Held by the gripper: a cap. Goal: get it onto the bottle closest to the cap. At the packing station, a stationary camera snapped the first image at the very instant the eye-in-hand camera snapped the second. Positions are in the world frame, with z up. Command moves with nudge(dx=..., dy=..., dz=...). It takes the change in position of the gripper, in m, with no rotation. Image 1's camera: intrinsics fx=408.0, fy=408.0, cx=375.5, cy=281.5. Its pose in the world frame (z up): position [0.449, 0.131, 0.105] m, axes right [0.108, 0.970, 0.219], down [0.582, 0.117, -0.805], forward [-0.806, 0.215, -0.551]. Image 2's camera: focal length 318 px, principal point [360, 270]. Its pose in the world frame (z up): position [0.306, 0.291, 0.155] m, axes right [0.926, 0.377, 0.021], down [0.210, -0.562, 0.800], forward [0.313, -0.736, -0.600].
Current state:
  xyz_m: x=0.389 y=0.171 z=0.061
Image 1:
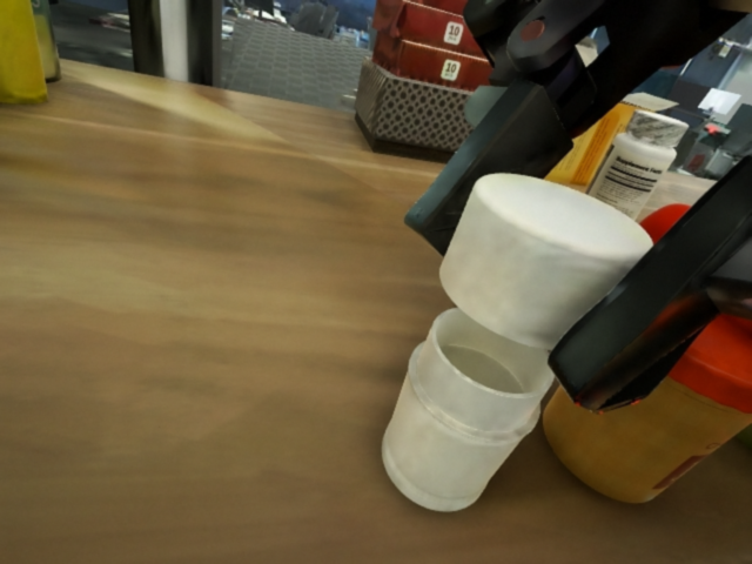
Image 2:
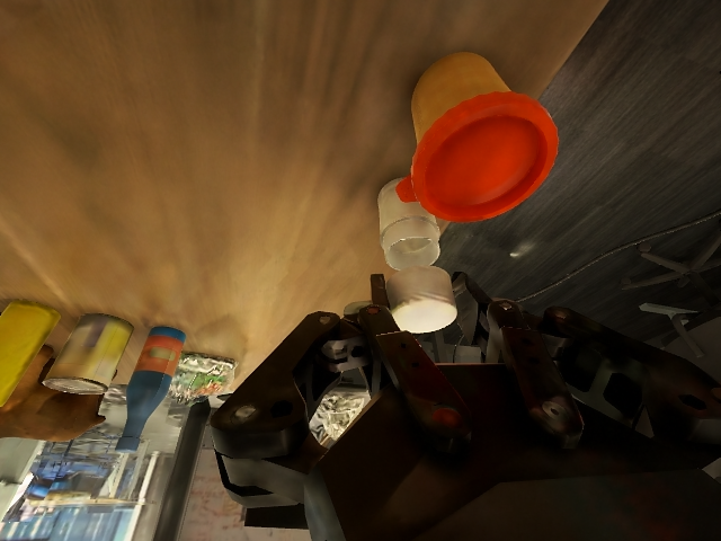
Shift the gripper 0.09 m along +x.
nudge(dx=0.090, dy=0.000, dz=0.000)
